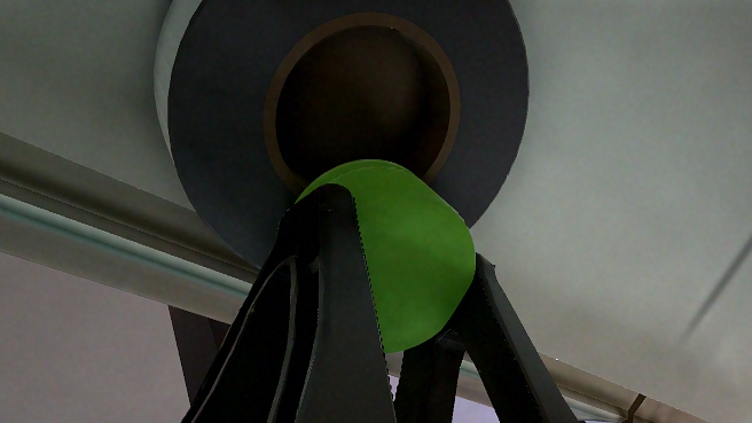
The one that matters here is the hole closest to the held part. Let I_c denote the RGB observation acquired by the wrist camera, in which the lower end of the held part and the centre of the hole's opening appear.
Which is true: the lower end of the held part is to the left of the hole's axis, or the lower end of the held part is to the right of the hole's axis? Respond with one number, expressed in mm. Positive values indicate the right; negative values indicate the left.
-2.6

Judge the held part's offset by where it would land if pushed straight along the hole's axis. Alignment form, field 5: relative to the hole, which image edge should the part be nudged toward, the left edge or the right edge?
Right edge

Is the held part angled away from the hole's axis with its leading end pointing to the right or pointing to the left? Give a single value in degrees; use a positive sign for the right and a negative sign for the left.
-1

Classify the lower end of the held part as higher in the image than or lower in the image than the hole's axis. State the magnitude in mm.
lower, 20.9 mm

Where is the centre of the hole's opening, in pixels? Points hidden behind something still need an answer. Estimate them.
(367, 120)

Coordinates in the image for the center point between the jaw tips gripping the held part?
(390, 238)

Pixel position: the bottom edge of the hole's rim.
(369, 205)

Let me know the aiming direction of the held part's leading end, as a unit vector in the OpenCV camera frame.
[-0.40, -0.41, 0.82]

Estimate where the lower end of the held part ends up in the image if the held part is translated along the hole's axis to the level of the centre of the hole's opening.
(357, 231)
